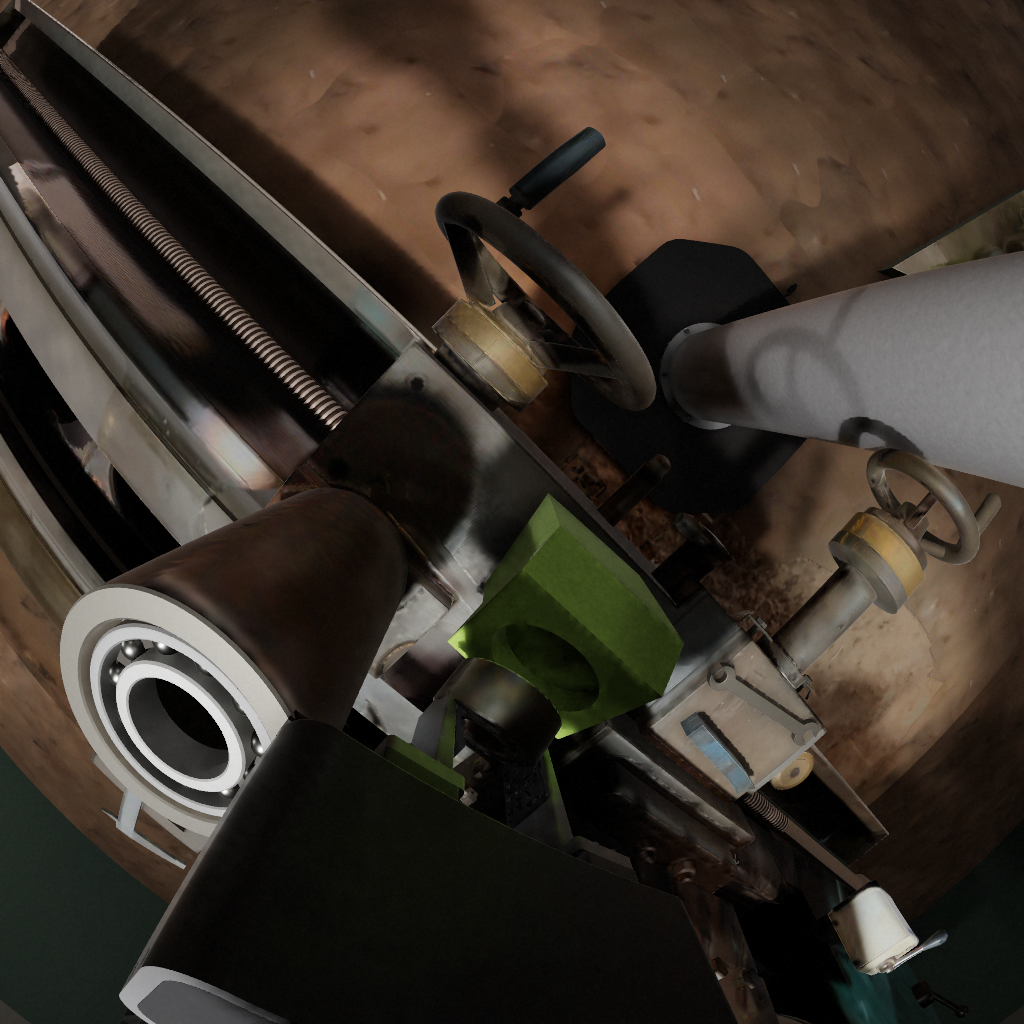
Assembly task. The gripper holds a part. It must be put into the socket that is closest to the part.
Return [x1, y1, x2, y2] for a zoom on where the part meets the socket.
[410, 550, 650, 790]
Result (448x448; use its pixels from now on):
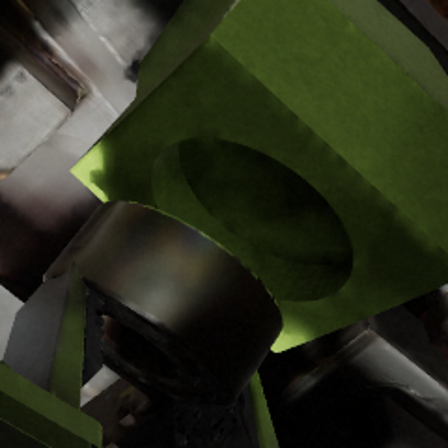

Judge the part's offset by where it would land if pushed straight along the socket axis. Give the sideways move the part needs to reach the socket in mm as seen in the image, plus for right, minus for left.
+5.1 mm

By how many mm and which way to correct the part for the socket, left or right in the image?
5.1 mm right

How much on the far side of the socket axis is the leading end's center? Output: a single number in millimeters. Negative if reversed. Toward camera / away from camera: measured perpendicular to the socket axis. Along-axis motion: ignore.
-3.6

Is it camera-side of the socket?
Yes.

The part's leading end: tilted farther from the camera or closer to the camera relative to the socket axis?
Closer

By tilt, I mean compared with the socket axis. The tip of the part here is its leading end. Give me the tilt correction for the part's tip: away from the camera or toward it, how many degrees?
Away from the camera, 10°

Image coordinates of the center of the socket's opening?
(248, 224)

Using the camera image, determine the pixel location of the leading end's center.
(188, 271)

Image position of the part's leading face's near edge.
(212, 236)

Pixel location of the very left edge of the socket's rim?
(155, 160)

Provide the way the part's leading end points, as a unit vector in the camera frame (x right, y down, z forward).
[0.54, -0.60, 0.59]

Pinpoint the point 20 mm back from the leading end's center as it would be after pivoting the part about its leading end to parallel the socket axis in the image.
(140, 335)

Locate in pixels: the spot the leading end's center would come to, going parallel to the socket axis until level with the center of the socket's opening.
(235, 206)
